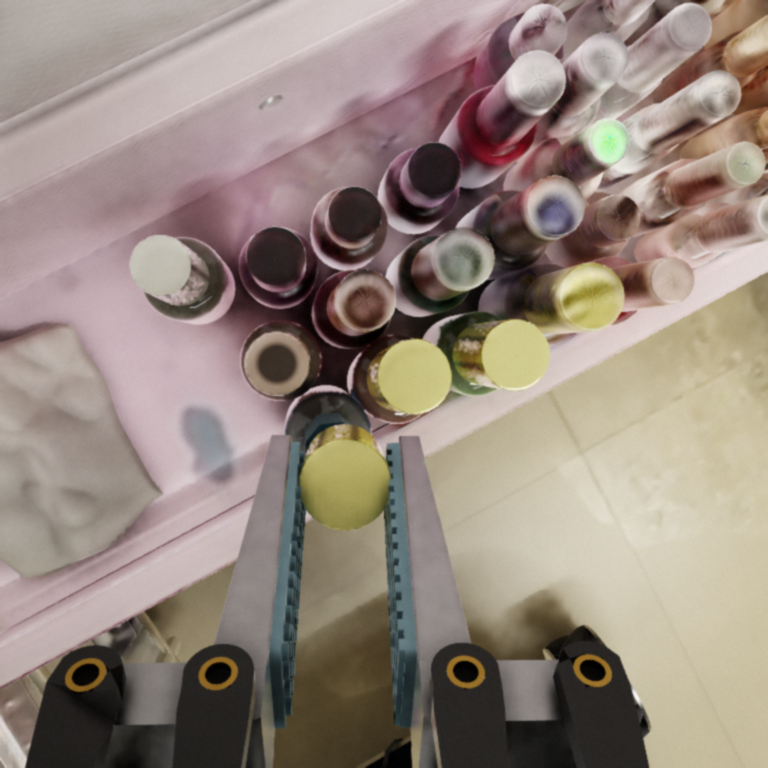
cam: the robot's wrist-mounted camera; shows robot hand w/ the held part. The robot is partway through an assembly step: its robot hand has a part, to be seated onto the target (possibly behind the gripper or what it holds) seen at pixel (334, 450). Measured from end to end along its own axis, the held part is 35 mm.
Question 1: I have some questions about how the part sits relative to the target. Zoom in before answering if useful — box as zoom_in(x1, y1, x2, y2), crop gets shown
zoom_in(290, 400, 410, 520)
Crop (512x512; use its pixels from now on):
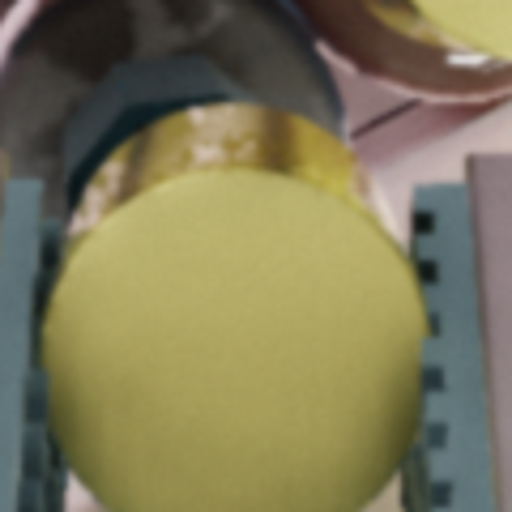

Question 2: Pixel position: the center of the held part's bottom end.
(232, 270)

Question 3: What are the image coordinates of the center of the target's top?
(187, 216)

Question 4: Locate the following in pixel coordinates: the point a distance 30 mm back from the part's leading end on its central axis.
(235, 347)

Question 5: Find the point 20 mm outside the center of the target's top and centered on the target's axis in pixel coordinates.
(203, 261)

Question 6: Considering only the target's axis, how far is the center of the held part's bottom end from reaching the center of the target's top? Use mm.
Can't tell exactly when looking along the axis: roughly 3 to 25 mm. A side view would help.

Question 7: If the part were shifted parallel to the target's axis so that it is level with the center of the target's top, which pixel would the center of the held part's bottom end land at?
(225, 251)

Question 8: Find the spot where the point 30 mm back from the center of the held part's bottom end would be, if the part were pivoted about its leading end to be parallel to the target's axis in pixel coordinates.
(266, 354)

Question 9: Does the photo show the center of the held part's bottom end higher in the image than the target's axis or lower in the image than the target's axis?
Lower

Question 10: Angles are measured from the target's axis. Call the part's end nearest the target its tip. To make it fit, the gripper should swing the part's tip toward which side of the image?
Left

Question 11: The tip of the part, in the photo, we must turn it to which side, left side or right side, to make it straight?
left

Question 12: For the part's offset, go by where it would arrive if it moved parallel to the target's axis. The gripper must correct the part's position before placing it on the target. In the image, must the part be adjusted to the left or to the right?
To the left

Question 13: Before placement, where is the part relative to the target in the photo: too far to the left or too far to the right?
It's too far to the right.

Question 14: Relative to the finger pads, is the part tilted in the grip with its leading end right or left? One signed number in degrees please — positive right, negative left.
-1
